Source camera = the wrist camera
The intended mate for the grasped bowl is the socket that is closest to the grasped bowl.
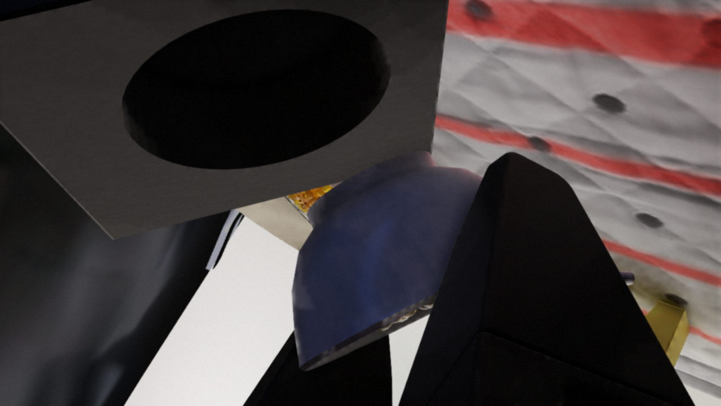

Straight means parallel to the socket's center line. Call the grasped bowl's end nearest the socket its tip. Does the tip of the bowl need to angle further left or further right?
Further right
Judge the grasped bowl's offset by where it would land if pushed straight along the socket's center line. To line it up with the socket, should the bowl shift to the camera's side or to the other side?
the camera's side
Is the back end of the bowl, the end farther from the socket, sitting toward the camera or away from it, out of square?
Away from it
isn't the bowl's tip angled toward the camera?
yes
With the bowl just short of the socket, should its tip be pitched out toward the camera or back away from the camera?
Back away from the camera
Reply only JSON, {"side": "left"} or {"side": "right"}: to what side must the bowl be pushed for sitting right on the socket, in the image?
{"side": "left"}
